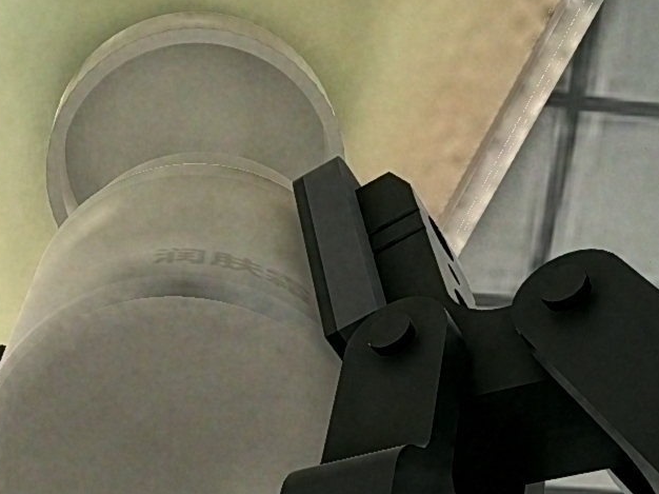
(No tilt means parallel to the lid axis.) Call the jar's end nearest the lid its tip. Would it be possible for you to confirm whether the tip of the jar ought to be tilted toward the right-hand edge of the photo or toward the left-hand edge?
It ought to be tilted toward the left-hand edge.
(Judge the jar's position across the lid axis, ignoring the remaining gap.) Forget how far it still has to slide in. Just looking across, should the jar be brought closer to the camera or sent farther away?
closer
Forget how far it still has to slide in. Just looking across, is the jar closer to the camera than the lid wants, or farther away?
farther away
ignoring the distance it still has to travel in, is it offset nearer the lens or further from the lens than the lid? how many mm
further from the lens, 11.5 mm
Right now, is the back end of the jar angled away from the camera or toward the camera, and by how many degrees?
Away from the camera, 2 degrees
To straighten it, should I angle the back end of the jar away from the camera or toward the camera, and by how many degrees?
Toward the camera, 2 degrees
